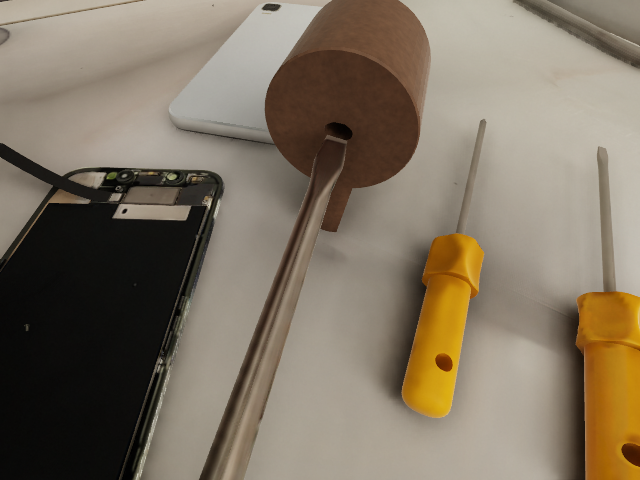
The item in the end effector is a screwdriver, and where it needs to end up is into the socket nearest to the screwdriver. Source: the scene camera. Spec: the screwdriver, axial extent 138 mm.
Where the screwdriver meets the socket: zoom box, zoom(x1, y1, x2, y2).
zoom(250, 90, 400, 240)
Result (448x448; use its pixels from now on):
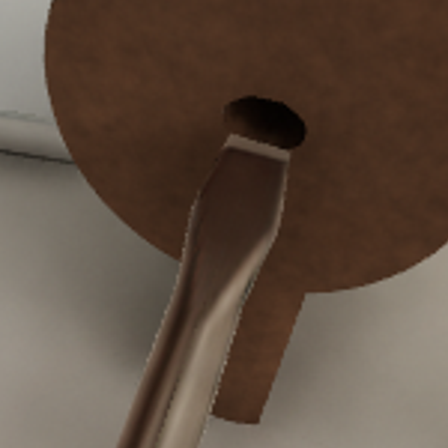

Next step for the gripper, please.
Swing the screwdriver's back end 4° to the far side, pivoting on its leading end. Shift the screwdriver 0.5 mm to the far side. Then push it straight in.

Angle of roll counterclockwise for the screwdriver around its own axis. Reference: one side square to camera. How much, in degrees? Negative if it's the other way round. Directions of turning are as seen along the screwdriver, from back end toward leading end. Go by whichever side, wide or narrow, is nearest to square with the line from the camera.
+3

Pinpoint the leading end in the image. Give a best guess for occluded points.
(259, 146)

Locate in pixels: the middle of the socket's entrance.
(263, 124)

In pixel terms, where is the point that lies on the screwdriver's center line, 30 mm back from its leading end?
(179, 384)

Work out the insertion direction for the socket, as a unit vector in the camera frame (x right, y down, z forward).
[0.27, -0.79, 0.56]

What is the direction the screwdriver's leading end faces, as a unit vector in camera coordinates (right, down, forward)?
[0.22, -0.76, 0.61]

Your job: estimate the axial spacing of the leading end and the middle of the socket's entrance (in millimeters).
3.7 mm

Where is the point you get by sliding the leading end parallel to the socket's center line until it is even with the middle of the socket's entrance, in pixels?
(269, 121)

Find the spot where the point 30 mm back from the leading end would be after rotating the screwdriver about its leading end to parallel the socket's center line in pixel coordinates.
(162, 397)

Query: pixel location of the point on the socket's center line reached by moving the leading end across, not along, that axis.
(254, 149)
